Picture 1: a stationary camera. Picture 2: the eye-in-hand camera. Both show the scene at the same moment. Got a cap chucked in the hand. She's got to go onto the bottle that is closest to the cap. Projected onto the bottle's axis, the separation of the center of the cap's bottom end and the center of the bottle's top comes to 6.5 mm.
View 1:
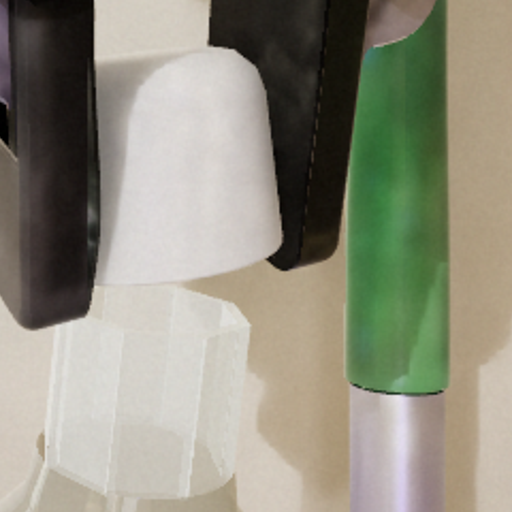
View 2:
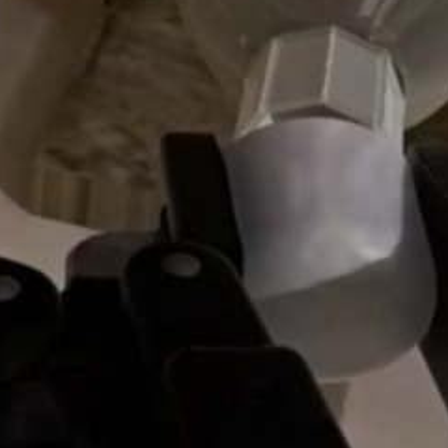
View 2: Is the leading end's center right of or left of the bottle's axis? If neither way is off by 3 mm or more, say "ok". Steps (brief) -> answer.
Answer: Leading end at (306, 195), bottle at (314, 163)
Gap along the axis ≈ 6.5 mm
Pushed straight on, it lands at (310, 165)
Its miss has a component of 3.6 px left
Scale that way ≈ 7.34 px/mm
Offset = 3.6 / 7.34 = 0.5 mm
Answer: ok

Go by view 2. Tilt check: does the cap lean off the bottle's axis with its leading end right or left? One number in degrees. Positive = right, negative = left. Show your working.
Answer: Leading end at (306, 195)
20 mm back along its center line: (325, 309)
If it were straight, that would be at (291, 298)
The difference has a component of 35.2 px right
At about 8.37 px/mm, that's 35.2 / 8.37 = 4.2 mm
Its back end leans asin(4.2 / 20) = 12° that way, so its leading end points left
Answer: -12

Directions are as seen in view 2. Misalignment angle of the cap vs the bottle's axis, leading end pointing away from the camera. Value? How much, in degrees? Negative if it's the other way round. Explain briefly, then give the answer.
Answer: If it were straight, the cap would be seen about 40° from end-on
It's seen about 45° from end-on
Its back end leans 45 - 40 = 5° away from the camera, so its leading end points toward the camera
Answer: -5

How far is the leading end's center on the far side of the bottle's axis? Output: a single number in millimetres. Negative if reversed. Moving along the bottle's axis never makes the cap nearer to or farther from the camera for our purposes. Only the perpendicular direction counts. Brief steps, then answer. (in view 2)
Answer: View 2: leading end at (306, 195), bottle at (314, 163)
View 1: leading end at (159, 251), bottle at (152, 306)
Let g be the gap along the axis, d the offset away from view 2's camera, and s the offset to the right in view 2
s ≈ -0.5 mm
In view 2 it looks 4.4 mm out along the axis: 0.62 g + 0.79 d = 4.4
In view 1 it looks 6.5 mm out along the axis: 0.96 g + 0.22 d - 0.14 s = 6.5
Solving: g = 6.6 mm, d = 0.4 mm
Answer: +0.4
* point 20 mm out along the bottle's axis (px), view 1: (171, 138)
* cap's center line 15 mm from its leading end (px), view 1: (146, 125)
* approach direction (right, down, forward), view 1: [-0.11, 0.99, 0.09]
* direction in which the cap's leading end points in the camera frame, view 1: [0.11, 0.99, 0.12]
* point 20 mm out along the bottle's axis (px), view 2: (301, 259)
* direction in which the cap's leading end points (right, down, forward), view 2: [0.05, -0.62, 0.79]
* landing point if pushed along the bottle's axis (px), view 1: (153, 305)

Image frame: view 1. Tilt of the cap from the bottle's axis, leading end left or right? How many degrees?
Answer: 12° right

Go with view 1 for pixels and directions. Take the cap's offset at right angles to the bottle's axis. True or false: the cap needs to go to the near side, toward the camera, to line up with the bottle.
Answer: True

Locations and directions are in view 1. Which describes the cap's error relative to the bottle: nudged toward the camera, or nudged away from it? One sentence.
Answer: It's nudged away from the camera.
